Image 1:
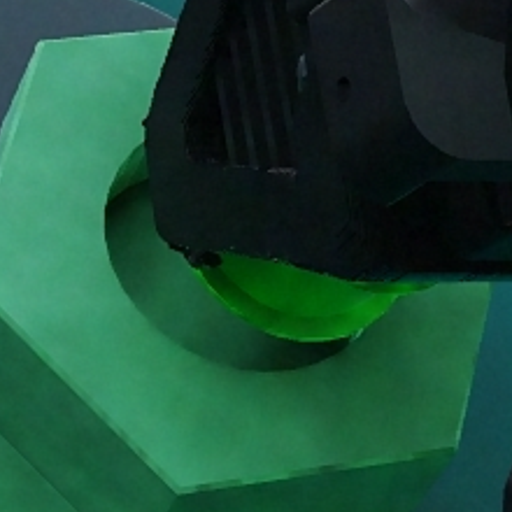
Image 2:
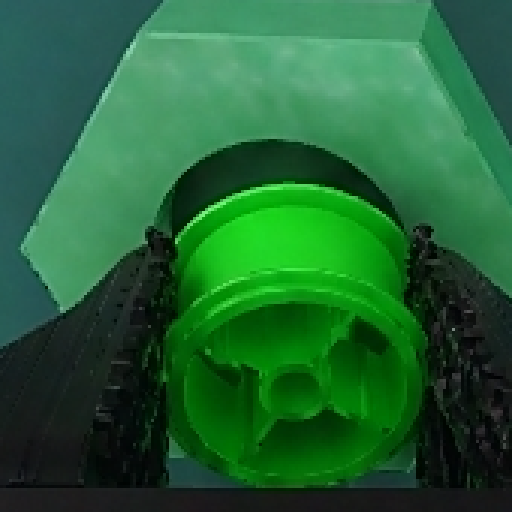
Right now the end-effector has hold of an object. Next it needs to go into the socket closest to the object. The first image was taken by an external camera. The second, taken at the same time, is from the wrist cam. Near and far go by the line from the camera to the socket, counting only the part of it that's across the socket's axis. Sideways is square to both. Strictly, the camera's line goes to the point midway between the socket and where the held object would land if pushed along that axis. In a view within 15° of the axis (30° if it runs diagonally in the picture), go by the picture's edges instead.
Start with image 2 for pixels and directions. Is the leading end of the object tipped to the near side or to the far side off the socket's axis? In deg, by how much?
8 degrees to the near side
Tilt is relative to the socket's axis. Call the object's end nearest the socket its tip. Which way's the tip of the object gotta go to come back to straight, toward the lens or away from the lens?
Away
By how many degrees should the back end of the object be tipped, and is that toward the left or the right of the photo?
13°, toward the left.
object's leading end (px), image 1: [283, 209]
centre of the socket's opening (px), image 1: [246, 241]
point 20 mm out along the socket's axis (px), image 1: [294, 157]
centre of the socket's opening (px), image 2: [279, 264]
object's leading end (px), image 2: [290, 287]
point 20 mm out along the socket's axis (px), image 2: [253, 328]
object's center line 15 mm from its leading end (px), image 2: [293, 358]
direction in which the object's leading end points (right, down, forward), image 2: [-0.04, -0.60, 0.80]
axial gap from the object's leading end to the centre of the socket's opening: 7.3 mm
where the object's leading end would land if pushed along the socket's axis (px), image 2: [298, 265]
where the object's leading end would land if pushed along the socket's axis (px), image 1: [265, 239]
